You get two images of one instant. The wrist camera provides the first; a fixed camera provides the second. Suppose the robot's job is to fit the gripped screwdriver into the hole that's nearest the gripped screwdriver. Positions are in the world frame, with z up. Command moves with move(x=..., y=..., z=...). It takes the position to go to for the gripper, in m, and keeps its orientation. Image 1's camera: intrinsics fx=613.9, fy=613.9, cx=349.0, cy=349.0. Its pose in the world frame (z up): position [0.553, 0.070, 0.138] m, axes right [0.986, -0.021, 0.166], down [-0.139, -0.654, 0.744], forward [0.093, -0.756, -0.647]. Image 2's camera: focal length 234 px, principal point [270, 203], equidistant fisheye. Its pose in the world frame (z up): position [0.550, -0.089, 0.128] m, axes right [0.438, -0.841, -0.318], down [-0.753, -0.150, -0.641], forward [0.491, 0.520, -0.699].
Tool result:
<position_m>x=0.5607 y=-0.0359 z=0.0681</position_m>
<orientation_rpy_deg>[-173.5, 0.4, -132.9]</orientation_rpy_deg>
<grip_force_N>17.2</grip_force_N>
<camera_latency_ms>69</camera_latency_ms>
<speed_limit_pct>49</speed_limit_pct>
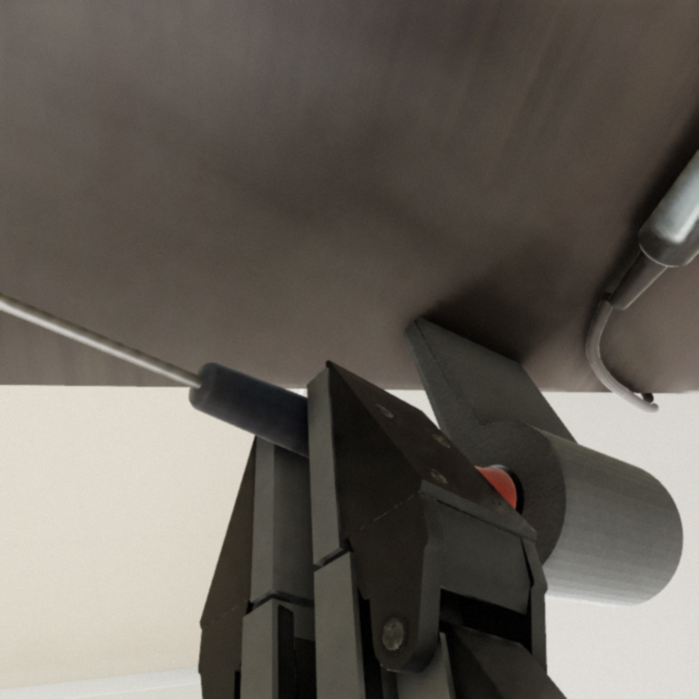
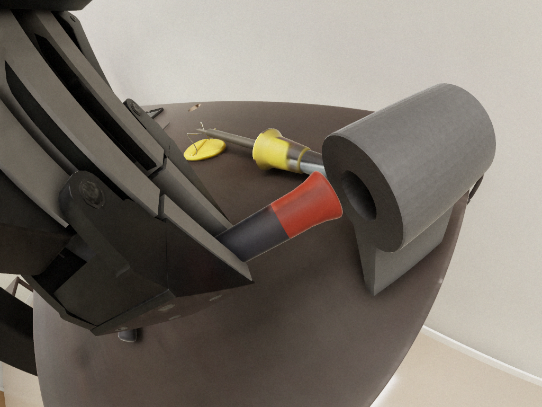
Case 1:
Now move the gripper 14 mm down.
move(x=0.5607, y=-0.0359, z=0.0541)

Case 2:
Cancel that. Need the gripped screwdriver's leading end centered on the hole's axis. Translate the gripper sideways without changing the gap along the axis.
move(x=0.5582, y=-0.0390, z=0.0643)
